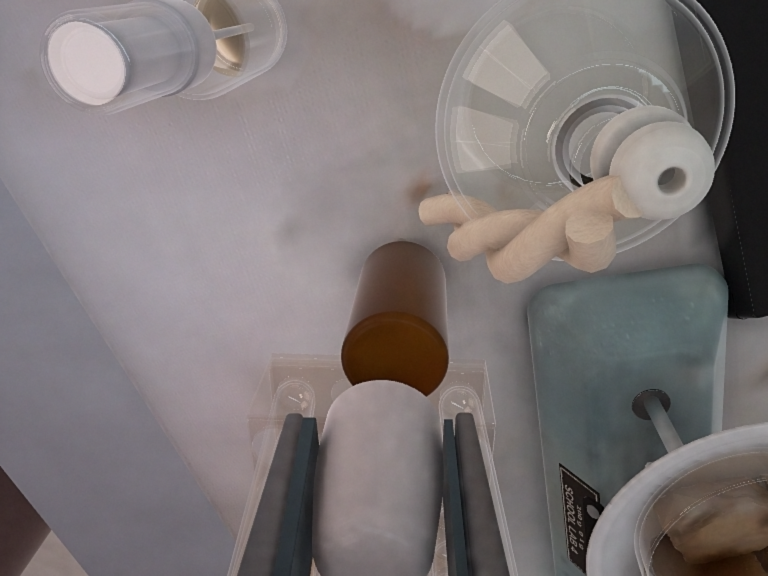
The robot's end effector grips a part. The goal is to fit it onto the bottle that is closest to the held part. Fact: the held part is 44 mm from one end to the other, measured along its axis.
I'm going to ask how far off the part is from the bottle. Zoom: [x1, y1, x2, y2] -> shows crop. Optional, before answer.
[160, 206, 530, 576]
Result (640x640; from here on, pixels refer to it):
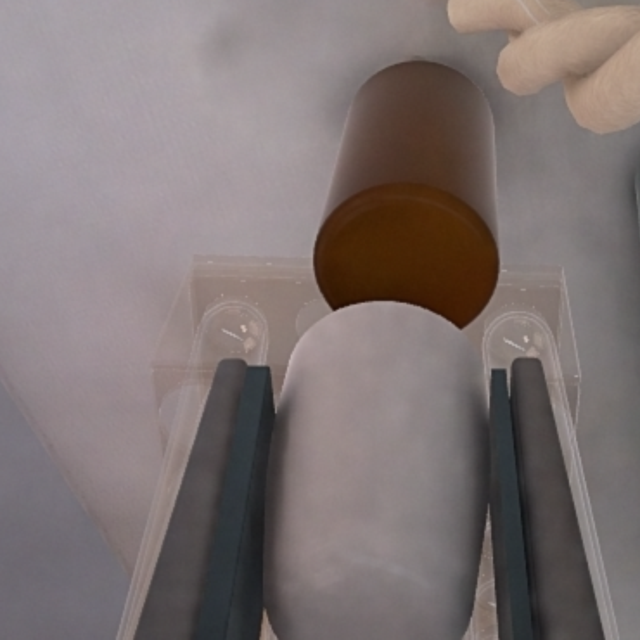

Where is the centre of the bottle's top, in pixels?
(406, 274)

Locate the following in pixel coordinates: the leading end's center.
(386, 383)

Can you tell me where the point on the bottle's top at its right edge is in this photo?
(496, 281)

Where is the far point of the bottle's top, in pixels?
(400, 347)

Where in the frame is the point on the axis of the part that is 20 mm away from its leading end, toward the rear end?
(378, 479)

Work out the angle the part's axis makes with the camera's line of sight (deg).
38

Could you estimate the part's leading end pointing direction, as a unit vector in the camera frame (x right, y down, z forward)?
[0.05, -0.42, 0.90]

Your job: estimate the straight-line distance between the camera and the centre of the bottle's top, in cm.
18.2 cm

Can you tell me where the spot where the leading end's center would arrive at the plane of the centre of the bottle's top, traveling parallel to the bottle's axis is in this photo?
(394, 288)

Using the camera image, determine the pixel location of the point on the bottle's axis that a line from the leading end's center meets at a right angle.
(399, 368)

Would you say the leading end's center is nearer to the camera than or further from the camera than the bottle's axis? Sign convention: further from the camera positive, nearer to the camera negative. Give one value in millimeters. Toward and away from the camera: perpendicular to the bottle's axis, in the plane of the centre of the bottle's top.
+3

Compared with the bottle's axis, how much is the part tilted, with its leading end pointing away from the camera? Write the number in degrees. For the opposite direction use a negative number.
+1

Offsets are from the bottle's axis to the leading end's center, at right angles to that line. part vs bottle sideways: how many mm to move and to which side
2 mm, right

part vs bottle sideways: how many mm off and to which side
2 mm, left

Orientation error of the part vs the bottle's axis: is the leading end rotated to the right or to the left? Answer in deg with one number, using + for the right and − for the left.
0
